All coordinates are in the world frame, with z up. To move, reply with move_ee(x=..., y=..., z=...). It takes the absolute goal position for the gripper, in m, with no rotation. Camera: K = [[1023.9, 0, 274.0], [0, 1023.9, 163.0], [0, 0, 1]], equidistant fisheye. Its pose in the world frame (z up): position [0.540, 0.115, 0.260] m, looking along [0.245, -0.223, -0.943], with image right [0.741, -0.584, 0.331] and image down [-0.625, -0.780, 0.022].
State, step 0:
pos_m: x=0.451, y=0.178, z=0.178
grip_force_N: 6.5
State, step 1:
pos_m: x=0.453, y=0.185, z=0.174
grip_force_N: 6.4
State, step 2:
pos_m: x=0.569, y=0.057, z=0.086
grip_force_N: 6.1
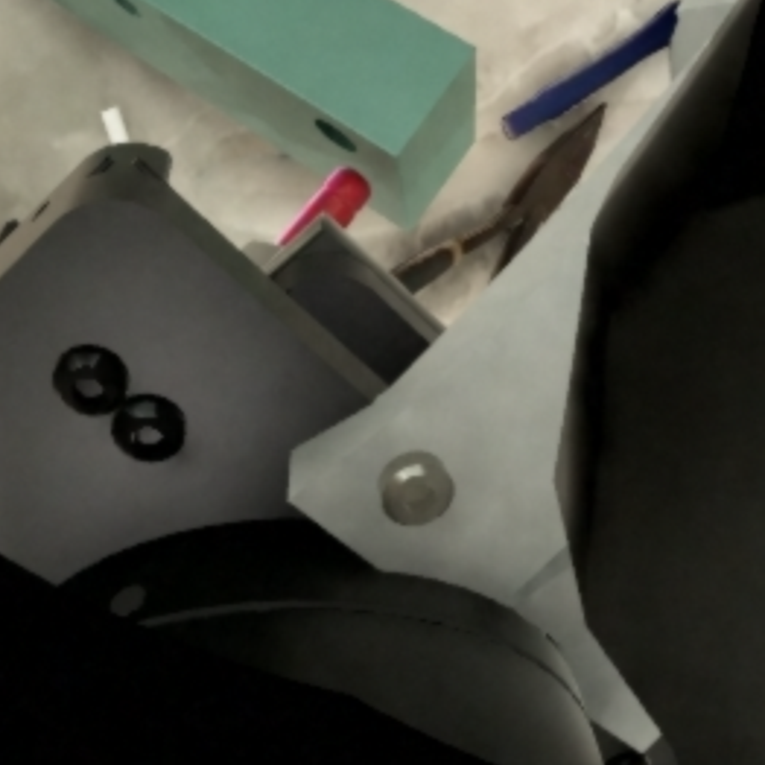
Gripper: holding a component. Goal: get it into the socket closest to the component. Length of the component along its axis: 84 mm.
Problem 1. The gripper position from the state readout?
x=0.569, y=0.057, z=0.086
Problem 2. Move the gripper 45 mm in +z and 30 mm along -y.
move_ee(x=0.569, y=0.027, z=0.131)
